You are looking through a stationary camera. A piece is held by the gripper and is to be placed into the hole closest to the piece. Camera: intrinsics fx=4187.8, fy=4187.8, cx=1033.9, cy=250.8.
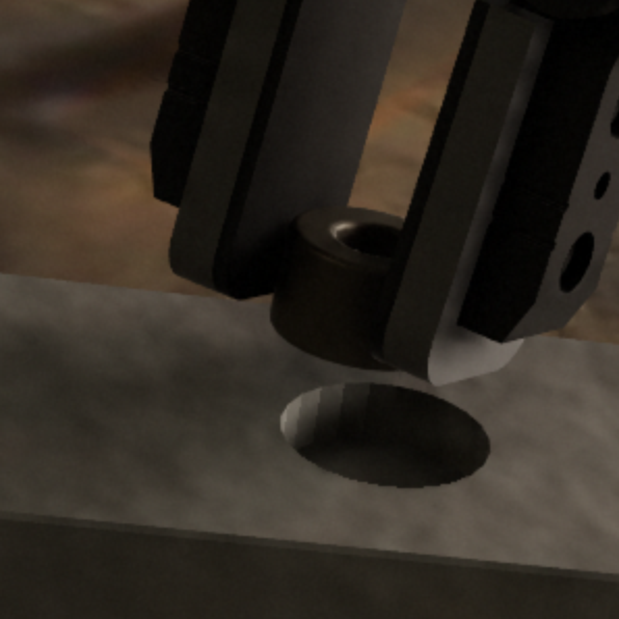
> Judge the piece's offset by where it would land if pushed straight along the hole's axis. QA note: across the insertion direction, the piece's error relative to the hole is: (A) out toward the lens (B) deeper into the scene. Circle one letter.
B
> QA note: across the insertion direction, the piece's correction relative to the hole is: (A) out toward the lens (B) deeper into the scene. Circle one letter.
A
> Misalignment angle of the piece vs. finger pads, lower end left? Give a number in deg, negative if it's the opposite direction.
0.0
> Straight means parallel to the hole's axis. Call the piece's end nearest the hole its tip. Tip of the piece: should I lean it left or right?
Right.
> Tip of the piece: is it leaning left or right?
Left.
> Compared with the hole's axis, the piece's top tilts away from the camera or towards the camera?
away
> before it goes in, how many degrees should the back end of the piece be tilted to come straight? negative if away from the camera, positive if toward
+5.2°
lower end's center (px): [352, 336]
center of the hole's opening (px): [386, 434]
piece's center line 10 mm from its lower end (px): [374, 244]
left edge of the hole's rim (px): [280, 417]
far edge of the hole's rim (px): [393, 385]
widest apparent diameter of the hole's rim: 212 px
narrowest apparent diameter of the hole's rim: 101 px
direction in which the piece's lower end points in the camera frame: [-0.27, 0.91, 0.32]
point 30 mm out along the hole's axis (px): [432, 159]
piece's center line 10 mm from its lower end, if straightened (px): [367, 247]
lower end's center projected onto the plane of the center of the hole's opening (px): [346, 375]
